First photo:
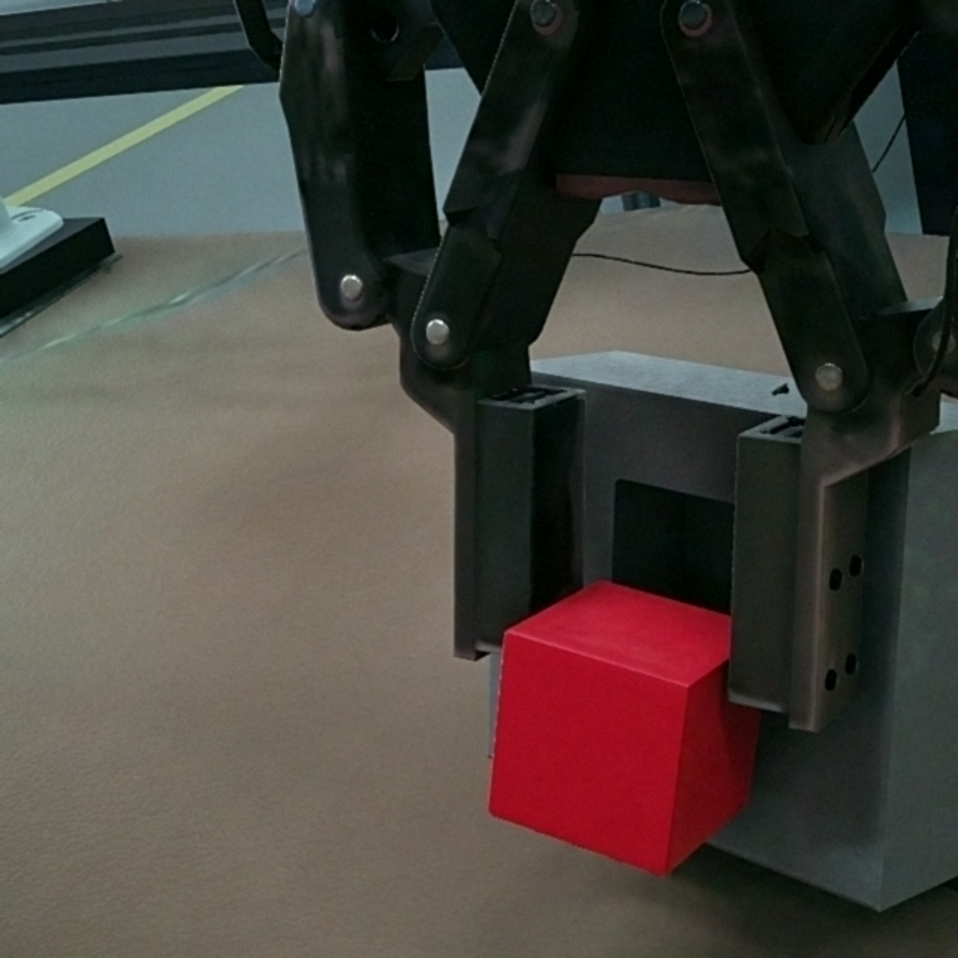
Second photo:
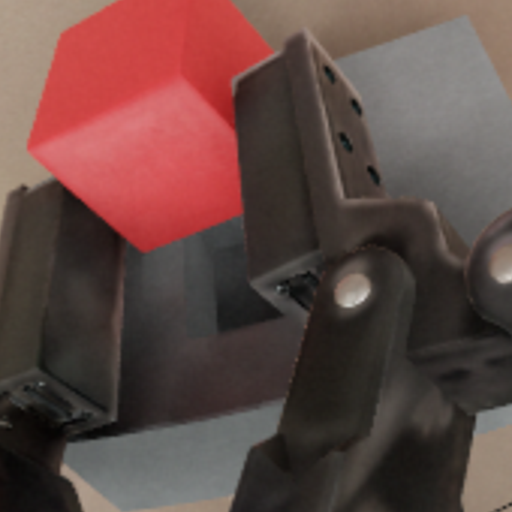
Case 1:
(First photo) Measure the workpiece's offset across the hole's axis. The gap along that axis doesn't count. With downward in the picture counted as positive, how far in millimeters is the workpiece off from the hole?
+16.7 mm

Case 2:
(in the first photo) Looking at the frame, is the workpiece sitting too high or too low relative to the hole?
Too low

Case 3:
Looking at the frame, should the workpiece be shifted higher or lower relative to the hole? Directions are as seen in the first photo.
Higher

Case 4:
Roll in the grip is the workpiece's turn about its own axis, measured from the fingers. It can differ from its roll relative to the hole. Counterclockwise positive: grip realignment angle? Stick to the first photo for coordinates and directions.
+6°

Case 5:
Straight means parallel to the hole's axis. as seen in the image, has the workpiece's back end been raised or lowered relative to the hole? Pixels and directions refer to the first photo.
it's been lowered.

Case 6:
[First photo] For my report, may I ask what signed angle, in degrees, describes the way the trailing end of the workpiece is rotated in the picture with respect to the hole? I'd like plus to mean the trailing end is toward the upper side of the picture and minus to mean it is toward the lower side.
-9°

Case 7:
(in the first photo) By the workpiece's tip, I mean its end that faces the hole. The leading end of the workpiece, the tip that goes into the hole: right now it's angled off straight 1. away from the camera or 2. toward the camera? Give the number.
1

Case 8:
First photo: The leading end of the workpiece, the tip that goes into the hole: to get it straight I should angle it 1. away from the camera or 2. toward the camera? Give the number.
2

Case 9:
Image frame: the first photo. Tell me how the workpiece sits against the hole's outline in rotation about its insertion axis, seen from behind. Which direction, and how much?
Clockwise, 6 degrees
